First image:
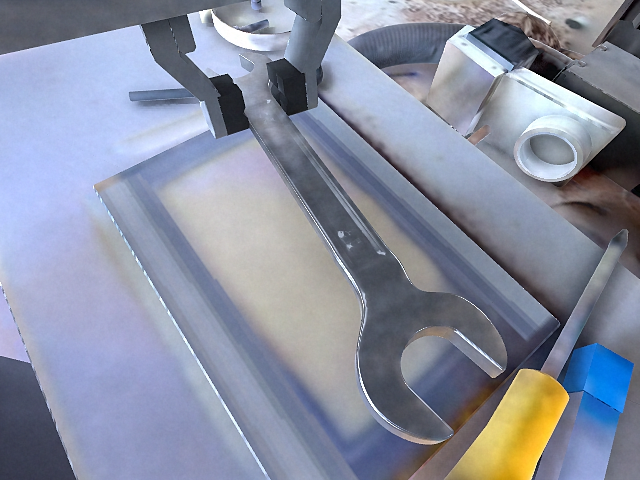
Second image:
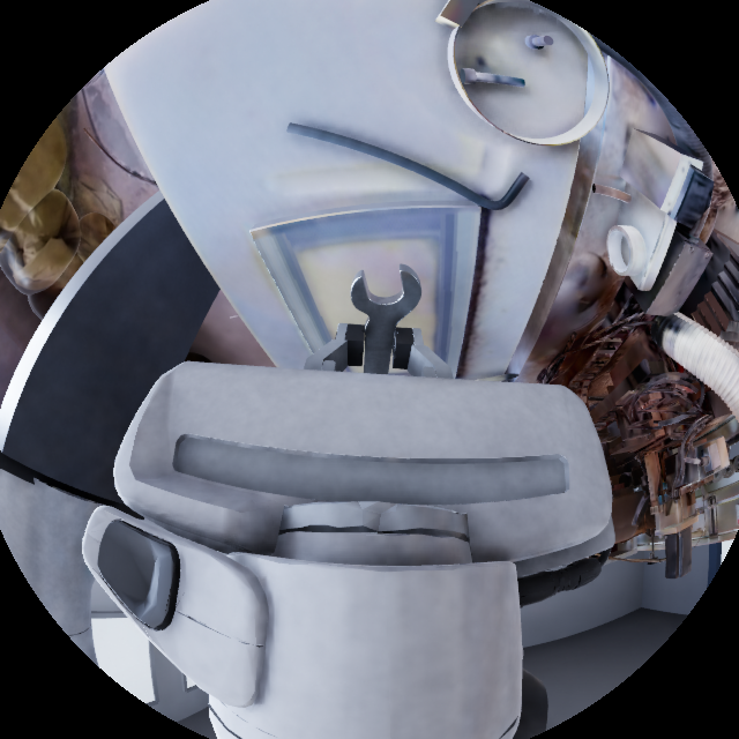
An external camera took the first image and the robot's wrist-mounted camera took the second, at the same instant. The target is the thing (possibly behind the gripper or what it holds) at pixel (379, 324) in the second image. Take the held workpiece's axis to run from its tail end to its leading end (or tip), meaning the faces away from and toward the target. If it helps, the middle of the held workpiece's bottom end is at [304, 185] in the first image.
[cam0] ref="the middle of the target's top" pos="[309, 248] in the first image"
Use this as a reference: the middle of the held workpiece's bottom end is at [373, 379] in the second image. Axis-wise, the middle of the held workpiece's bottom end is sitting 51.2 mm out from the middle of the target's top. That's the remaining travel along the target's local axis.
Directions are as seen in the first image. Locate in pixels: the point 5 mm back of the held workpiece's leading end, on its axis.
[303, 175]
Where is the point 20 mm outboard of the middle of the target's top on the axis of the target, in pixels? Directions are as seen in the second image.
[378, 344]
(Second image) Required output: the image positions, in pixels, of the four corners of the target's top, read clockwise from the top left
[247, 230], [482, 204], [454, 383], [329, 385]
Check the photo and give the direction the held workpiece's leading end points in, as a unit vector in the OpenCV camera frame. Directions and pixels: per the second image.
[0.05, -0.77, 0.64]
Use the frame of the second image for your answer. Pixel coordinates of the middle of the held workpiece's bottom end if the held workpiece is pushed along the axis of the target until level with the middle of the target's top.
[377, 323]
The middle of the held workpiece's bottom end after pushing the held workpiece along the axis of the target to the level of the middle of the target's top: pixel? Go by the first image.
[305, 247]
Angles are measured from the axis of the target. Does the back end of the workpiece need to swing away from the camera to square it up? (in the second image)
Yes
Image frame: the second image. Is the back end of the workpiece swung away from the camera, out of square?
No
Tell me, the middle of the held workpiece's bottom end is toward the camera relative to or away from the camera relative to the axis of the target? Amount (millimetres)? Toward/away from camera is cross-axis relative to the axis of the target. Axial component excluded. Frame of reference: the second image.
toward, 1.4 mm
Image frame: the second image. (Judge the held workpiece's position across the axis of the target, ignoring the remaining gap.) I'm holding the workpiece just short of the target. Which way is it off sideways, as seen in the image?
Left.
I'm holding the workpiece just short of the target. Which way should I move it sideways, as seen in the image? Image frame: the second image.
Right.
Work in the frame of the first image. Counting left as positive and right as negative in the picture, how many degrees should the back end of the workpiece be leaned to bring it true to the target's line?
-3°
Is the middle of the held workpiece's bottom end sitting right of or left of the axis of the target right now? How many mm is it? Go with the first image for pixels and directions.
left, 2.0 mm
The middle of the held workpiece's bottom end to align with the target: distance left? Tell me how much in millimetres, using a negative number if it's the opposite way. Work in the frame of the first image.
-2.0
